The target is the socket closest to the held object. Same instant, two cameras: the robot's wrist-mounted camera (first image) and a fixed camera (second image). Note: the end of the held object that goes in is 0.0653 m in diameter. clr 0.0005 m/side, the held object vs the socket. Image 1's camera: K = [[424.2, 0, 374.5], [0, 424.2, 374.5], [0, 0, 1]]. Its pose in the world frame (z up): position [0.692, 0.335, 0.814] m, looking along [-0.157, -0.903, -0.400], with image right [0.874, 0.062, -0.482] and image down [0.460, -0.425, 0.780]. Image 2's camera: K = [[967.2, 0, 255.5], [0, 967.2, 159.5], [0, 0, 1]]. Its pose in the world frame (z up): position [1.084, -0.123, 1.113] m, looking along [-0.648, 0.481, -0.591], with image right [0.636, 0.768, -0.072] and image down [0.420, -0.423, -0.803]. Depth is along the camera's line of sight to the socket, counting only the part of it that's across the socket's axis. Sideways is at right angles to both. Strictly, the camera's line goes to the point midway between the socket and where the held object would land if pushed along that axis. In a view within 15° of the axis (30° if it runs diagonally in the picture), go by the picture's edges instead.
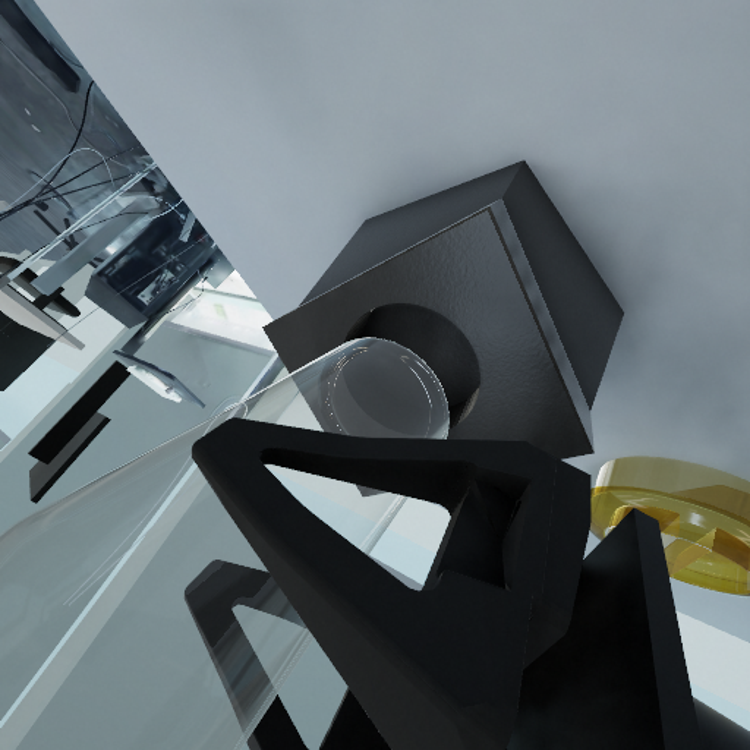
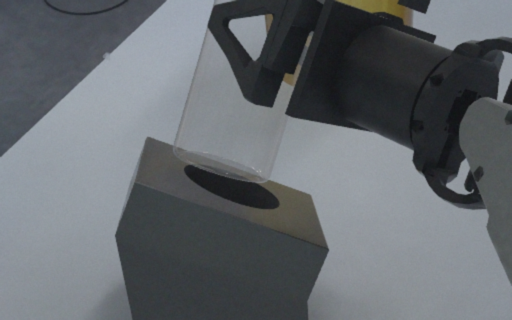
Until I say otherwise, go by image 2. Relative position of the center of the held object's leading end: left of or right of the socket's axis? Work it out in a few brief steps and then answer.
Leading end at (220, 166), socket at (232, 186)
Gap along the axis ≈ 11.3 mm
Pushed straight in, it lands at (214, 182)
Its miss has a component of 17.8 px left
Scale that way ≈ 1.55 px/mm
Offset = 17.8 / 1.55 = 11.5 mm
Final answer: left
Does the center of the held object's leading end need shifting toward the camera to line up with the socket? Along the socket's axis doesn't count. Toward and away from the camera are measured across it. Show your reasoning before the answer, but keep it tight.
Image 2: leading end at (220, 166), socket at (232, 186)
Image 1: leading end at (382, 404), socket at (406, 373)
Let g be the gap along the axis, d the offset away from image 2's camera, and s the offset to the right in image 2
s ≈ -11.5 mm
In image 2 it looks 8.8 mm out along the axis: 0.96 g + 0.27 d = 8.8
In image 1 it looks -0.5 mm across the axis (right is positive): -0.8 d + 0.6 s = -0.5
Solving: g = 11.4 mm, d = -8.0 mm
Final answer: no
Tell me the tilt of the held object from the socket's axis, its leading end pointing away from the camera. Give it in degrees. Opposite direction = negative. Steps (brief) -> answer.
If it were straight, the held object would be seen about 75° from end-on
It's seen about 81° from end-on
Its tail end leans 81 - 75 = 6° away from the camera, so its leading end points toward the camera
Final answer: -6
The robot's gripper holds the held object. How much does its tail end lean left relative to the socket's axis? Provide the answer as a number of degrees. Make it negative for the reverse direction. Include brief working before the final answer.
Leading end at (220, 166)
50 mm back along its center line: (242, 91)
If it were straight, that would be at (248, 94)
The difference has a component of 6.3 px left
At about 1.59 px/mm, that's 6.3 / 1.59 = 4.0 mm
Its tail end leans asin(4.0 / 50) = 5° that way, so its leading end points right
Final answer: +5
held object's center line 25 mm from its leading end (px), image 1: (354, 429)
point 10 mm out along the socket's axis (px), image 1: (399, 383)
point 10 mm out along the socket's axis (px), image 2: (237, 172)
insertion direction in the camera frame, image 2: [-0.36, 0.90, 0.23]
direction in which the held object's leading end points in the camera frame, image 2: [-0.29, 0.95, 0.15]
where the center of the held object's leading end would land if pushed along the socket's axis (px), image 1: (391, 393)
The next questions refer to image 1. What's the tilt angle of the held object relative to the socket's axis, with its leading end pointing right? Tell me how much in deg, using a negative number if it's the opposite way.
+7
